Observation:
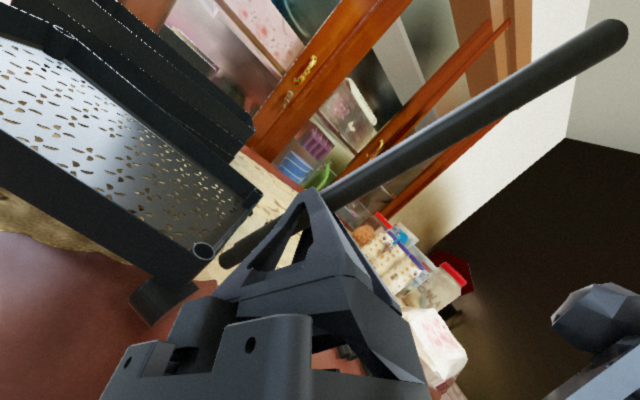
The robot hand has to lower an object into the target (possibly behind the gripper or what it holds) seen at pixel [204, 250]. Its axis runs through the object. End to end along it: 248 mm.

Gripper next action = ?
Swing the object's tail end 13° left and 7° farther from the camera, pivoting on its lower end. Move the object 17.2 mm left. Then push it straight in.
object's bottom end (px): (225, 261)
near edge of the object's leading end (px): (220, 267)
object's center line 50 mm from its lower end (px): (275, 232)
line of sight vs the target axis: 49°
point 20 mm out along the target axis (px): (219, 233)
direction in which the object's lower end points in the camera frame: [-0.83, 0.50, 0.25]
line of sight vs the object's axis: 46°
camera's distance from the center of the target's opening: 17.7 cm
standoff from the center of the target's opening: 3.3 mm
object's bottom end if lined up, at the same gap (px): (206, 248)
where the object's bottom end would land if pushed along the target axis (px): (223, 264)
